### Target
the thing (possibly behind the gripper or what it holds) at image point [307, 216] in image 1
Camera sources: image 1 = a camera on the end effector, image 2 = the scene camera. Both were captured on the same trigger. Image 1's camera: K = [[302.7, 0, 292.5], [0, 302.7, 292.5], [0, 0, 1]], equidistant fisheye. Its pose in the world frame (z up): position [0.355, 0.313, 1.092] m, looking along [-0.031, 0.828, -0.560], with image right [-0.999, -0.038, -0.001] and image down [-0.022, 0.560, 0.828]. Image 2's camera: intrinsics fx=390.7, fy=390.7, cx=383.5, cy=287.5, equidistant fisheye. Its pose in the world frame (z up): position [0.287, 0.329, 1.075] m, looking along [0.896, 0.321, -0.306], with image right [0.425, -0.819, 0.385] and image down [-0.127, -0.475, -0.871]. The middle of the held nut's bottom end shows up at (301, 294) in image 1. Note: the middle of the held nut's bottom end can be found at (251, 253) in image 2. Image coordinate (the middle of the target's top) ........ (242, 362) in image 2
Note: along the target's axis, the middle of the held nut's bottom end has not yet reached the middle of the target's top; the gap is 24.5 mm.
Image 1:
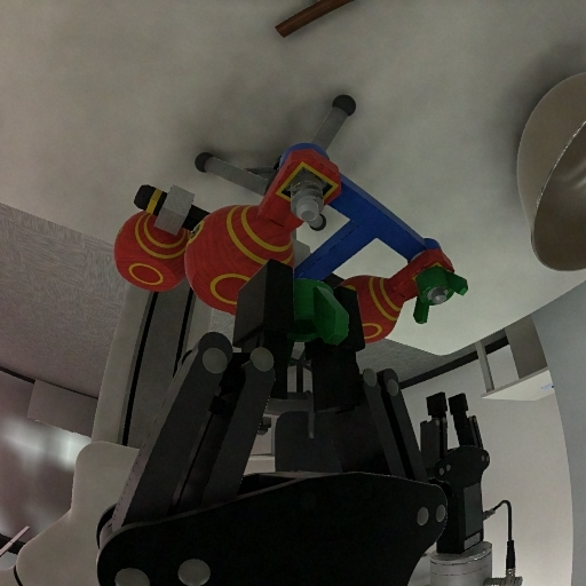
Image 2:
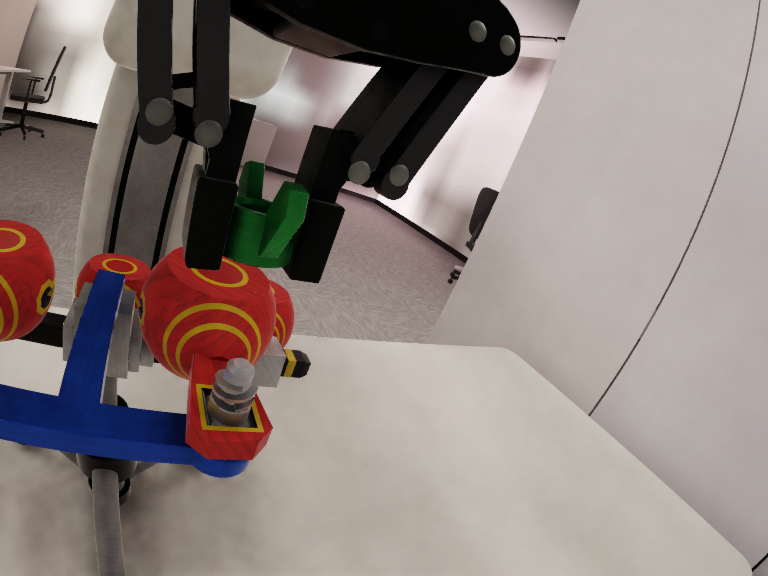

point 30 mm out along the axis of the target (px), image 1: (311, 295)
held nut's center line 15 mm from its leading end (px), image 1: (302, 344)
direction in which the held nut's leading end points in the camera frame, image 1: [-0.01, -0.87, 0.50]
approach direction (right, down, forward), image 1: [0.00, -0.83, 0.56]
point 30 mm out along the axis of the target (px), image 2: (277, 246)
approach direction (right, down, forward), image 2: [-0.39, 0.87, 0.31]
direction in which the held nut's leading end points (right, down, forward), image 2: [-0.32, 0.90, 0.30]
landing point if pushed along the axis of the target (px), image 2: (226, 343)
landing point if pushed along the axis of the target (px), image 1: (300, 233)
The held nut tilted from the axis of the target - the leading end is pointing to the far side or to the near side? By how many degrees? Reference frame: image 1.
near side, 4.0°
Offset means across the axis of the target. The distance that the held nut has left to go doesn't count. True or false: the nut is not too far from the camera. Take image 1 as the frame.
False
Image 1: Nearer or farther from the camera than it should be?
farther
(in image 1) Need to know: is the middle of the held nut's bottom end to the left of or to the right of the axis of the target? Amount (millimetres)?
left, 2.6 mm
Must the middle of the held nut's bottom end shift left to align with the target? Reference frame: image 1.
no
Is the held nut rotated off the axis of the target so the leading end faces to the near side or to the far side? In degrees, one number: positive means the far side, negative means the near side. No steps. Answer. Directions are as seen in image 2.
-1.9
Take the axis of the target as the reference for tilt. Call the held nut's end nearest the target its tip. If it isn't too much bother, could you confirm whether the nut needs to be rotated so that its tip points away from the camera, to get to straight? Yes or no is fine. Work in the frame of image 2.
Yes
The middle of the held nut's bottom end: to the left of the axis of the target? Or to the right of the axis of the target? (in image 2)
left
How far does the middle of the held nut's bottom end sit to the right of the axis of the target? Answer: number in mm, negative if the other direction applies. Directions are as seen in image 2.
-4.8
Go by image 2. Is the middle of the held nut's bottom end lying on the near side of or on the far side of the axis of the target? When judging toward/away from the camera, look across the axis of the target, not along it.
far side
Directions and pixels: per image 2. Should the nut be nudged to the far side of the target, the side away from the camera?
No
